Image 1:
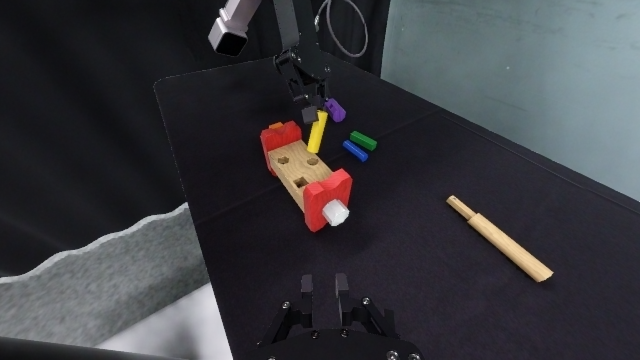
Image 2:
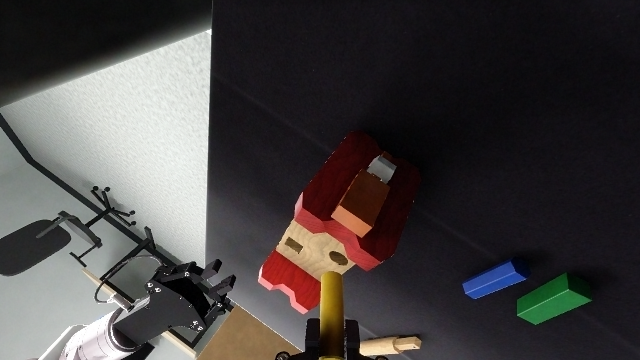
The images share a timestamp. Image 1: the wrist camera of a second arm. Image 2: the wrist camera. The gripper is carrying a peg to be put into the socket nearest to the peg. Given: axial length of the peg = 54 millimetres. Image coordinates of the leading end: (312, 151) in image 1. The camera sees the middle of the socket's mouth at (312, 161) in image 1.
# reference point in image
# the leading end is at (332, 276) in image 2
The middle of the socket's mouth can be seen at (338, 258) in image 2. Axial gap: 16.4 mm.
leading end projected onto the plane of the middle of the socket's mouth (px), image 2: (341, 258)
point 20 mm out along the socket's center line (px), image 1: (312, 150)
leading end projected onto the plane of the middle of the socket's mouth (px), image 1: (312, 160)
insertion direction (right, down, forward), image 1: [-0.01, 0.67, 0.75]
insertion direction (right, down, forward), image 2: [0.46, -0.61, 0.65]
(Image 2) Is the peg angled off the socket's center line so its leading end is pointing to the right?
no
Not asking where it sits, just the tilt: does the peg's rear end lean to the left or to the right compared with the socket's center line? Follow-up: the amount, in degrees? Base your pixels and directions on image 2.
right, 24°
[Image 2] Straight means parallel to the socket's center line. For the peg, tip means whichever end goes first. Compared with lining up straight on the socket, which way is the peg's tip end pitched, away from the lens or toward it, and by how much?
Away from the lens, 6°
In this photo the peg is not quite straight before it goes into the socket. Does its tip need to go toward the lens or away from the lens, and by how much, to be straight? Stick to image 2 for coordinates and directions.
Toward the lens, 6°
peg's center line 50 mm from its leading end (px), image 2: (331, 354)
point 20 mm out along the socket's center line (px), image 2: (326, 280)
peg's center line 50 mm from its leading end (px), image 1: (321, 114)
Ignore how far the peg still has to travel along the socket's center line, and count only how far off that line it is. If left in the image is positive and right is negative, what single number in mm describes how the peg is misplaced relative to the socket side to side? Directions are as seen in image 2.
-2.0 mm
